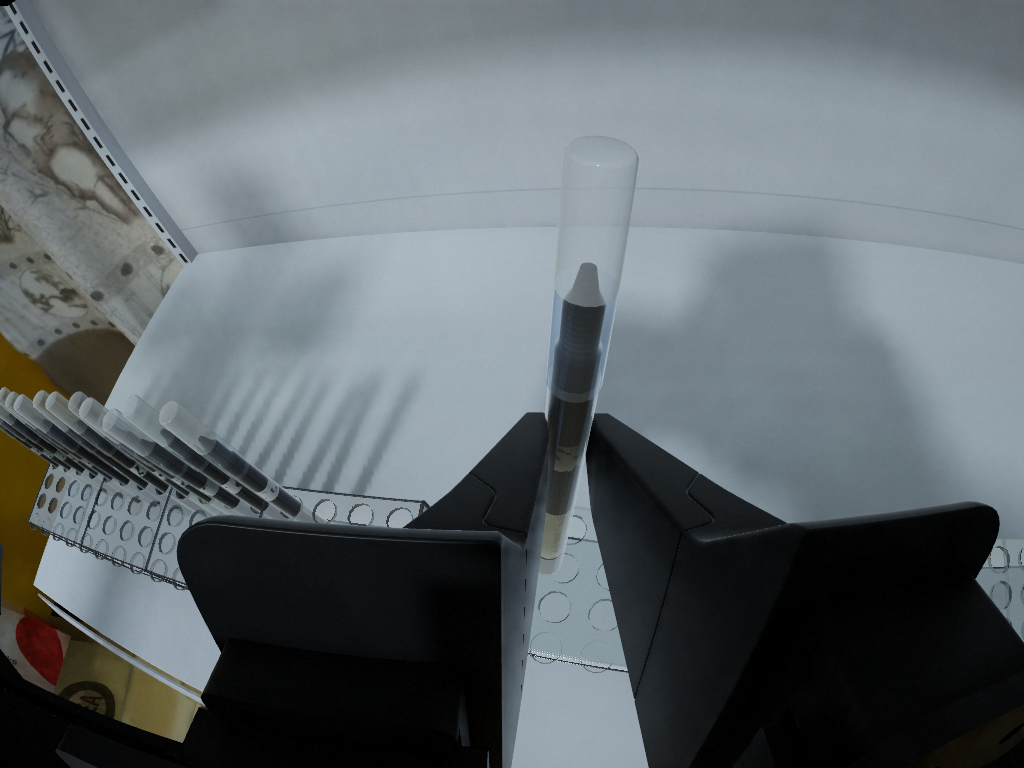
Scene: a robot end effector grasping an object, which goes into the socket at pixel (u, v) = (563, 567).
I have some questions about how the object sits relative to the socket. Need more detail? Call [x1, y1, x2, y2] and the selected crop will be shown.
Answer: [450, 510, 600, 660]
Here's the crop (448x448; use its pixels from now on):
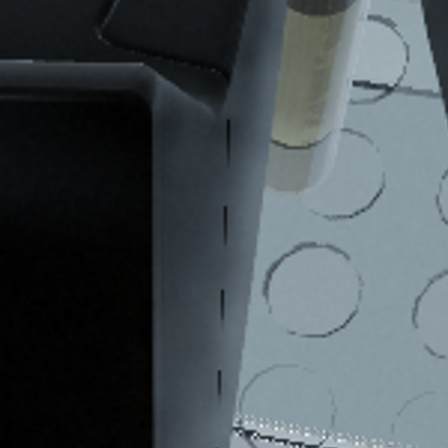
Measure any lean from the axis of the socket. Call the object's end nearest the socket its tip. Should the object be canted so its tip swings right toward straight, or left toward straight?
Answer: Right
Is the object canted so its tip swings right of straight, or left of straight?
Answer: Left
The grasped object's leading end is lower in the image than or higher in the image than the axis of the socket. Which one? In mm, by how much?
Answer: 5.7 mm lower
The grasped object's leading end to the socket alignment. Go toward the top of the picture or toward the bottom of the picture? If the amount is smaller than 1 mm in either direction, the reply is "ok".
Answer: Up
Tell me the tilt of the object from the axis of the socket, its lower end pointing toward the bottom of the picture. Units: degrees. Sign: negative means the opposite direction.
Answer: 8
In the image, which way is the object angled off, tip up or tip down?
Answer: Tip down
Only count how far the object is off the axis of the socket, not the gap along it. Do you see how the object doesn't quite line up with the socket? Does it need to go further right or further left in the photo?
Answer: It needs to go further right.
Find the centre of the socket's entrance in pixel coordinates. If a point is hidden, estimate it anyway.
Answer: [337, 172]
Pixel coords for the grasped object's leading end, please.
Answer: [289, 156]
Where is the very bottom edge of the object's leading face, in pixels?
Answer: [290, 197]
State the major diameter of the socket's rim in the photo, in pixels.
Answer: 93
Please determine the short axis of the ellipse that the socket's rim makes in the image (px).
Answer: 87
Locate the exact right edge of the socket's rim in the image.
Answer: [384, 168]
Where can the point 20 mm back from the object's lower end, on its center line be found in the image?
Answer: [301, 77]
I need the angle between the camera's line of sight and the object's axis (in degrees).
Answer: 22
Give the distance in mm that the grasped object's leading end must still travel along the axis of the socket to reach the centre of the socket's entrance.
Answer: Hard to tell from nearly end-on: roughly 29 to 50 mm. A look from the side would help.
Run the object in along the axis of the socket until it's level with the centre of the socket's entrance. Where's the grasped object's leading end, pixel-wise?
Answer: [326, 216]
